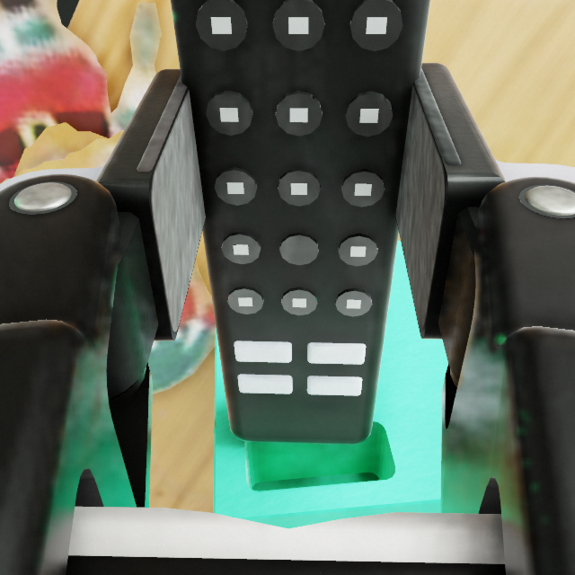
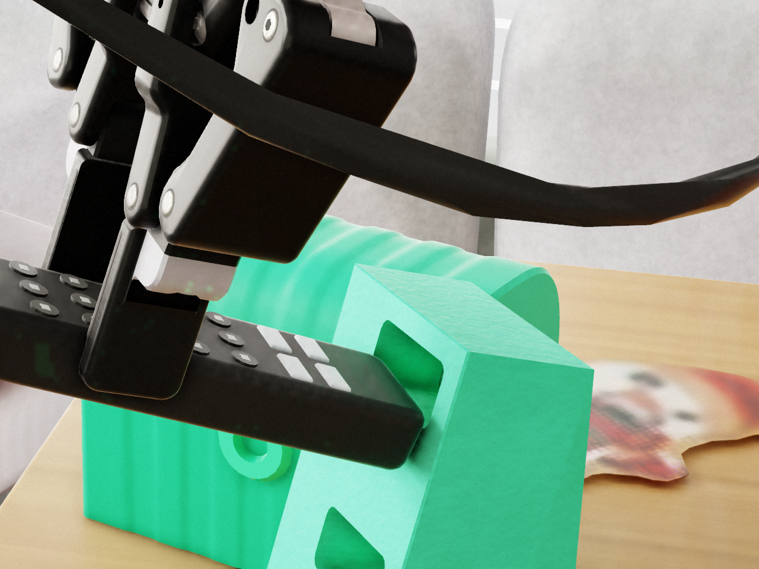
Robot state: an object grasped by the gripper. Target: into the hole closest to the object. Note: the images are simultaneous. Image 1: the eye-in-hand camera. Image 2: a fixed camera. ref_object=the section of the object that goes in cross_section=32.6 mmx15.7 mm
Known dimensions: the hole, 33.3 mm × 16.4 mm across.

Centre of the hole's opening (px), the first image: (318, 454)
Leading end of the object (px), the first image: (300, 419)
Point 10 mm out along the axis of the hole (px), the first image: (318, 425)
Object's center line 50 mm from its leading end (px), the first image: (300, 261)
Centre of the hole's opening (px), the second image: (404, 373)
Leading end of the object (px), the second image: (394, 414)
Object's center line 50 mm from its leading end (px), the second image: (208, 368)
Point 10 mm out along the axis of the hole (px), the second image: (367, 367)
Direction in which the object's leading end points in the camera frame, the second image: [0.84, 0.23, 0.50]
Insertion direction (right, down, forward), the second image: [0.87, 0.14, 0.48]
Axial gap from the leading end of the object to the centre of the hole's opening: 1.2 mm
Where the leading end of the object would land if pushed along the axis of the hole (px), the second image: (399, 415)
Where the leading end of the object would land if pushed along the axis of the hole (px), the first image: (301, 423)
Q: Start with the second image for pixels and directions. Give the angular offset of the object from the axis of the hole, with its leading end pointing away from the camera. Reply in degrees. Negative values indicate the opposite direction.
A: 1
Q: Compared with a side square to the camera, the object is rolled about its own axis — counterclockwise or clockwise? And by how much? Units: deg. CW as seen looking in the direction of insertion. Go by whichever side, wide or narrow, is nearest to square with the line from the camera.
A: Clockwise, 23°
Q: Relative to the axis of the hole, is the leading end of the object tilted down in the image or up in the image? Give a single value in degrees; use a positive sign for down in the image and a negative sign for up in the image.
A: 6
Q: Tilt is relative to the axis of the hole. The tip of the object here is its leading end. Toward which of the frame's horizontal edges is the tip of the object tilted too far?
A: Toward the bottom edge
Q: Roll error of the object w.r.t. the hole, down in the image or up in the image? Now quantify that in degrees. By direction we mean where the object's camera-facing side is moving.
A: Down, 7°
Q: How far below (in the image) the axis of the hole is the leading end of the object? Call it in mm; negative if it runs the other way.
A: 10.0
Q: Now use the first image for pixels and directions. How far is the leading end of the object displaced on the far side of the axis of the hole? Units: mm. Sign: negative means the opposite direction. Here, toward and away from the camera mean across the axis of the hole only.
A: 9.2
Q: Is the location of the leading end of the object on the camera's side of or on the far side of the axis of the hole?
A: Far side
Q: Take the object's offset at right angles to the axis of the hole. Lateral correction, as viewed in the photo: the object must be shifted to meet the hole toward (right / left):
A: Right
